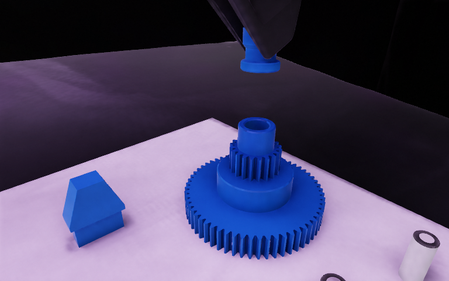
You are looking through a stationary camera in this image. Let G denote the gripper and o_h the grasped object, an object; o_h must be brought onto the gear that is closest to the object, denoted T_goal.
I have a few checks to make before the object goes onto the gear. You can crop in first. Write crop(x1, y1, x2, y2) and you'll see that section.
crop(200, 20, 330, 150)
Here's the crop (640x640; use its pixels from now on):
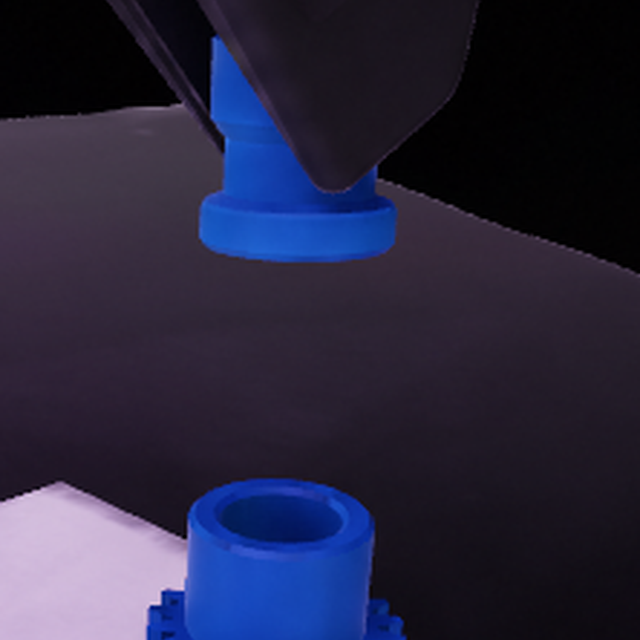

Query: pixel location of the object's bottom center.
[296, 245]

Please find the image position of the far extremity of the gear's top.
[283, 476]

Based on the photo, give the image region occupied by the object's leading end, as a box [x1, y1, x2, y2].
[199, 230, 394, 262]

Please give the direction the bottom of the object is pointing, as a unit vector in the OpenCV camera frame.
[-0.01, 0.92, 0.38]

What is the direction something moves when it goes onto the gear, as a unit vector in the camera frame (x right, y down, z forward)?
[-0.01, 0.88, 0.47]

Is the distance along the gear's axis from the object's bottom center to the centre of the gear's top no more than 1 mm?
No

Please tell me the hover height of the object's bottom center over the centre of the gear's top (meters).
0.022

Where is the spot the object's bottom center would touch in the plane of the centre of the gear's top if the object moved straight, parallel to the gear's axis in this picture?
[279, 513]

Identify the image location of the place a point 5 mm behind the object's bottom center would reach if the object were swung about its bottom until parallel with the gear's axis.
[300, 178]

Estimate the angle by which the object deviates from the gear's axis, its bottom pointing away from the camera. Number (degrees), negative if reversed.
-5.5
